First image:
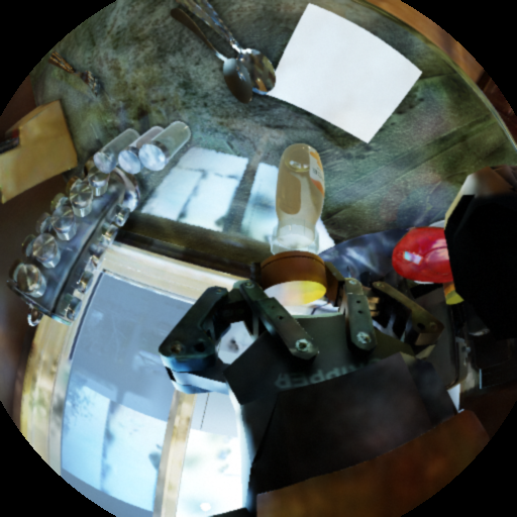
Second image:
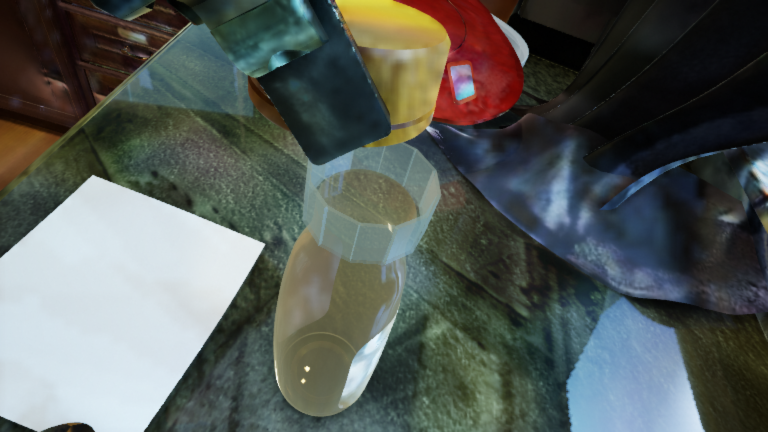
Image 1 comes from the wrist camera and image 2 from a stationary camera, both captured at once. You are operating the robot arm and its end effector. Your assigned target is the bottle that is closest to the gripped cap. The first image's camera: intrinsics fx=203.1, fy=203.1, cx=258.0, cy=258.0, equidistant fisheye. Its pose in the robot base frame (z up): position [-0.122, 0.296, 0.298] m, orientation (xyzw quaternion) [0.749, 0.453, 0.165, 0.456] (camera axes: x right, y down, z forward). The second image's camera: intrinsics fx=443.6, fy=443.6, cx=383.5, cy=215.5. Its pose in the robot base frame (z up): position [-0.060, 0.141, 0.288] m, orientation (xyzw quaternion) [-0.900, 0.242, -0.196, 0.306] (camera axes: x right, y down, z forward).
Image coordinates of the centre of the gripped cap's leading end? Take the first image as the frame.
(291, 268)

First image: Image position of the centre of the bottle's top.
(294, 249)

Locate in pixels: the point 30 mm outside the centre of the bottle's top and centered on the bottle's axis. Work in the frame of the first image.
(292, 277)

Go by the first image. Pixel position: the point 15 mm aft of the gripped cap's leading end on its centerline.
(293, 285)

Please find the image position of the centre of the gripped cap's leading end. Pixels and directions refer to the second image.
(342, 99)

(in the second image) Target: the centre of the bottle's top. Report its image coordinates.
(375, 175)

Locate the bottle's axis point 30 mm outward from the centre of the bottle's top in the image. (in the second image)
(394, 103)

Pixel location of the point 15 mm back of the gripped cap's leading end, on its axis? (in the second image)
(349, 46)

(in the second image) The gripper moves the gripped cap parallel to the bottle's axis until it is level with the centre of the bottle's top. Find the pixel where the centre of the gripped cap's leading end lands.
(330, 174)

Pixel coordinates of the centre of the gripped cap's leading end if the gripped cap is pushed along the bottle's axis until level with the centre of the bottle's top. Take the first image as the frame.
(294, 239)

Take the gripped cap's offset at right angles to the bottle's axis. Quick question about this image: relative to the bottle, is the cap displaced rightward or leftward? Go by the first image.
It's displaced leftward.

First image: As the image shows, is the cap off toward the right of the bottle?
No

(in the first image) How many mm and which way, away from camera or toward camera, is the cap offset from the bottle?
15.6 mm toward the camera.

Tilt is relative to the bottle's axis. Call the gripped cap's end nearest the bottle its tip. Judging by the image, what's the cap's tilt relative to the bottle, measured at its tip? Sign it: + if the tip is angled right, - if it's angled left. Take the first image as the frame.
-9.9°

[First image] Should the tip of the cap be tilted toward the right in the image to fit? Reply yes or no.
yes

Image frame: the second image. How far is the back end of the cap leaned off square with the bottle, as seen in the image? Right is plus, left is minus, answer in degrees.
-2.8°

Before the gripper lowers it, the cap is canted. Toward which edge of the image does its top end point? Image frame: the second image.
Left
